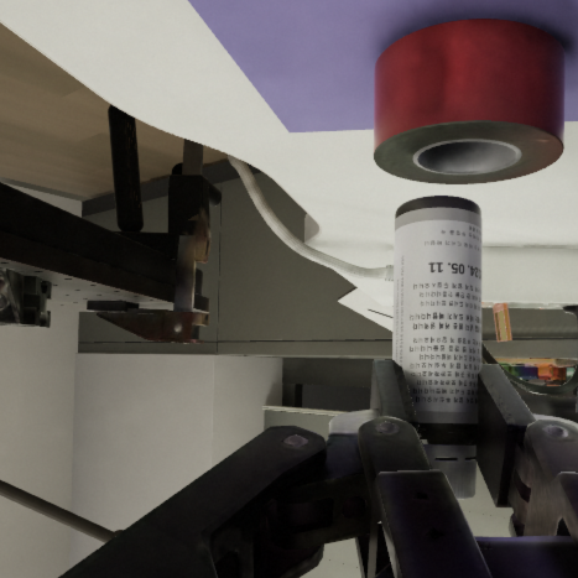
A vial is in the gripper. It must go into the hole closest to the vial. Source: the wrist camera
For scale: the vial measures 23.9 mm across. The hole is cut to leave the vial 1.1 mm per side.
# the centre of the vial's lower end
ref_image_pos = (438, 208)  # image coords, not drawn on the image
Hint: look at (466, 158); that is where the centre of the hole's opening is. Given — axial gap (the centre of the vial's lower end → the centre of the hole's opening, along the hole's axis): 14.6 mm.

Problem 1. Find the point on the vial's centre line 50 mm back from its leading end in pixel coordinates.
(436, 389)

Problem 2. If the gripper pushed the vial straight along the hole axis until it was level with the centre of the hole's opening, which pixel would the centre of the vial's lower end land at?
(439, 155)

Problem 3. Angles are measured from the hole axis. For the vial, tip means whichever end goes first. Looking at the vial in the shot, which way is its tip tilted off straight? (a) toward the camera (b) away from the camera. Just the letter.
b

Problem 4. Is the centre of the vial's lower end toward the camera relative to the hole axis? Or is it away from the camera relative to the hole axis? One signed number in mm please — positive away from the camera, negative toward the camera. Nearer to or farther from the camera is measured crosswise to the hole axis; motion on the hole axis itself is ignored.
-3.1

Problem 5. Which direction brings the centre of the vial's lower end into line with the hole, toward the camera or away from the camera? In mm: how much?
away, 3.1 mm

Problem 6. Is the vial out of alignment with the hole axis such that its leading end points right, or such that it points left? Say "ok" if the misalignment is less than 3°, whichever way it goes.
ok
